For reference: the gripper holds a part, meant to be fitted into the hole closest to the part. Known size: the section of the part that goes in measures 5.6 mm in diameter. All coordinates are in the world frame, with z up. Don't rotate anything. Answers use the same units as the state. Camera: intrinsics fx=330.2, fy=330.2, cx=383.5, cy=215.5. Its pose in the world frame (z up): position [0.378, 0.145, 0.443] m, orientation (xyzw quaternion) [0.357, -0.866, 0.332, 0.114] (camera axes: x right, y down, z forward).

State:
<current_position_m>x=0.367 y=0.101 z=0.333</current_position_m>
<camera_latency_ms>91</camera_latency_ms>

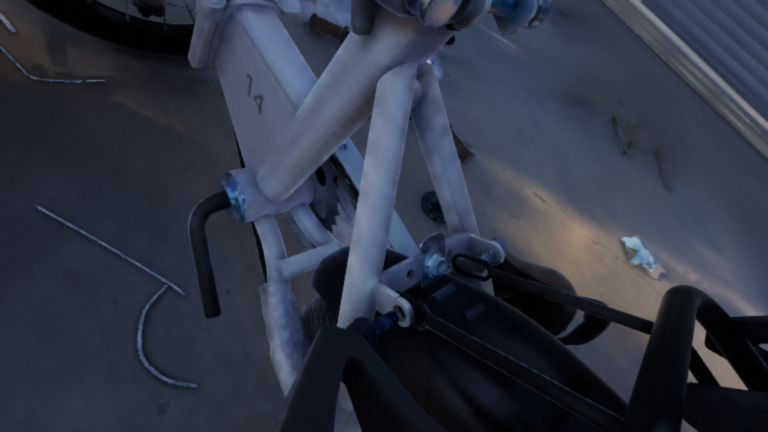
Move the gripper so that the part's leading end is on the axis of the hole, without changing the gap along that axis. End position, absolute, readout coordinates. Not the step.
x=0.367 y=0.101 z=0.333
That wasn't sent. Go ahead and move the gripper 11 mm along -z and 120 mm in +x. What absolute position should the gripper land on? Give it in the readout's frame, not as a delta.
x=0.487 y=0.101 z=0.322
